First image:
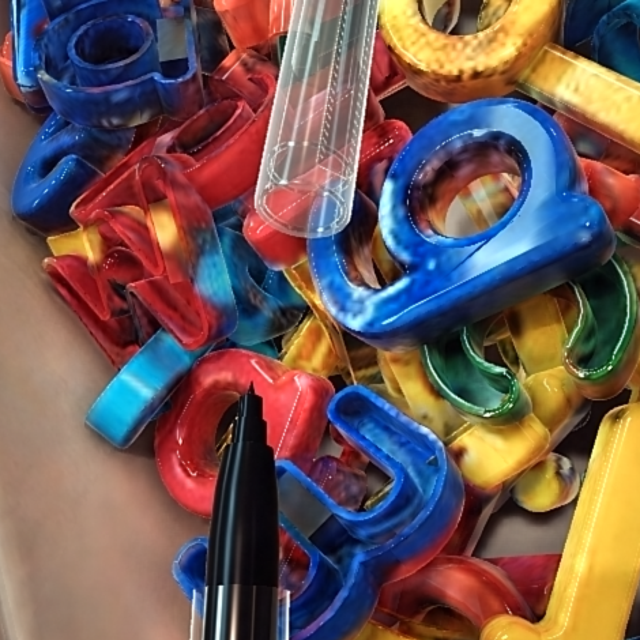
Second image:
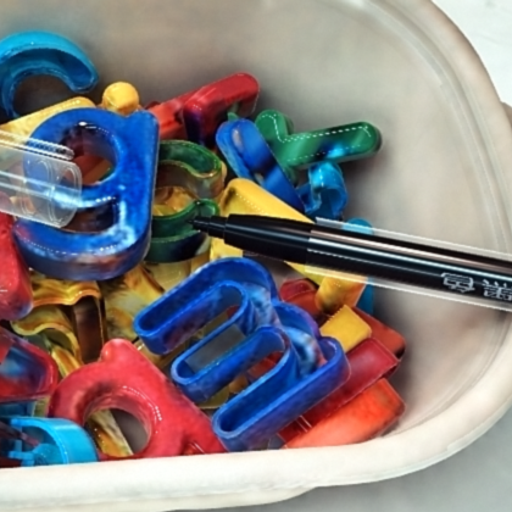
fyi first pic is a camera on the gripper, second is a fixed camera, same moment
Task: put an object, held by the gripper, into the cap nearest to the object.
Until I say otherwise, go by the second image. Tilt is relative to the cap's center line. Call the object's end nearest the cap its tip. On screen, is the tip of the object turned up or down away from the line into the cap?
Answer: down
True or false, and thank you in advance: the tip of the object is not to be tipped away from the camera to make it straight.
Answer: False
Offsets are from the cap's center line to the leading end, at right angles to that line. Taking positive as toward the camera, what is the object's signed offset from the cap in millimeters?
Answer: +2.5 mm
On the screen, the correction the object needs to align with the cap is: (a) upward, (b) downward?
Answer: (b) downward
